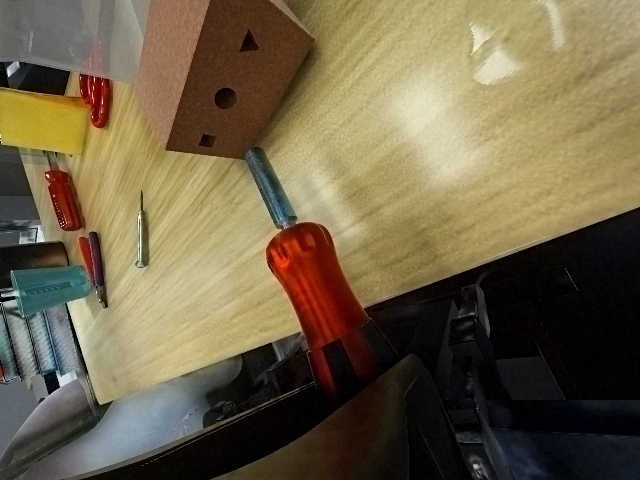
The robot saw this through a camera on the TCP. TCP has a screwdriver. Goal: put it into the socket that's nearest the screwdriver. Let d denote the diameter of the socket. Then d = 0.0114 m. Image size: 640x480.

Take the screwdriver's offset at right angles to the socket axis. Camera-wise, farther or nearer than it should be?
Farther
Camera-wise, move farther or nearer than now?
Nearer
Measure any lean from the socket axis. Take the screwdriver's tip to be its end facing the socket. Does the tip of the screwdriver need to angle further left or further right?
Further left
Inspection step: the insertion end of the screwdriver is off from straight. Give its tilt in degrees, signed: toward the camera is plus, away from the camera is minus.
-5°
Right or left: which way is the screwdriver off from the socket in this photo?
It's off to the left.
